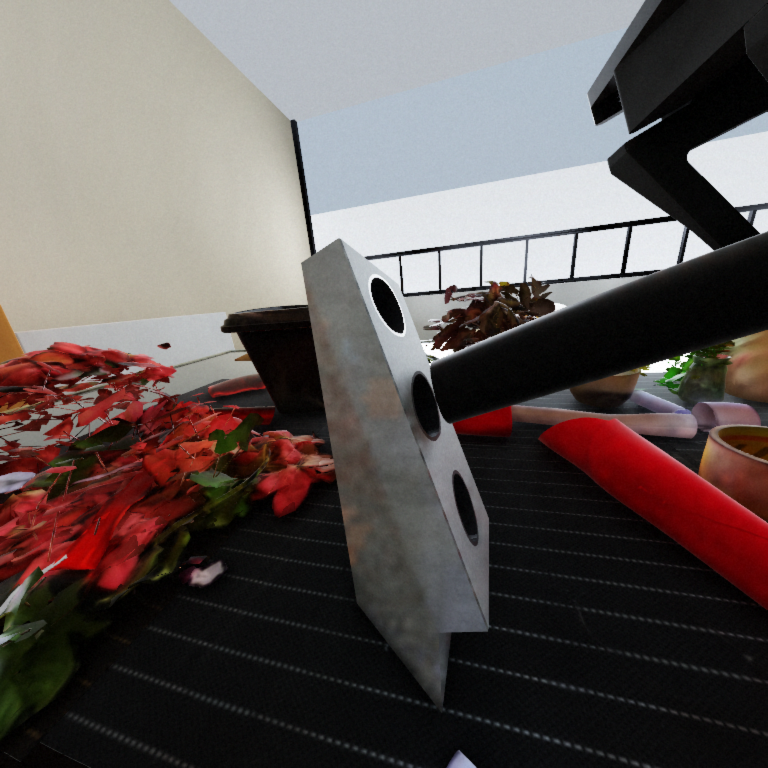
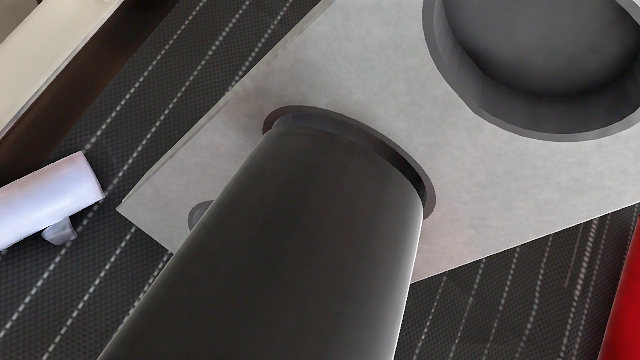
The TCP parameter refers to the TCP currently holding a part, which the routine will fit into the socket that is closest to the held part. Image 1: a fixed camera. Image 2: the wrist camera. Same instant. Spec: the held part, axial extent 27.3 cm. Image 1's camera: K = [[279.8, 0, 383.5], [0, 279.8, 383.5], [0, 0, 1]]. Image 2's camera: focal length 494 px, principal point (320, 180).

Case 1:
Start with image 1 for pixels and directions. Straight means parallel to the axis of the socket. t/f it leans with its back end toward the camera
true
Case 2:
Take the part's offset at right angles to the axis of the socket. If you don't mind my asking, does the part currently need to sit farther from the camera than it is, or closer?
farther
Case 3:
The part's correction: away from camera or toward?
Away from the camera.
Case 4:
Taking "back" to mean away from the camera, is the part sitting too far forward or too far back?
too far forward
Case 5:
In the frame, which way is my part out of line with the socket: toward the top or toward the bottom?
top
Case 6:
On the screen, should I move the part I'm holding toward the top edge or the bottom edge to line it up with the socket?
bottom
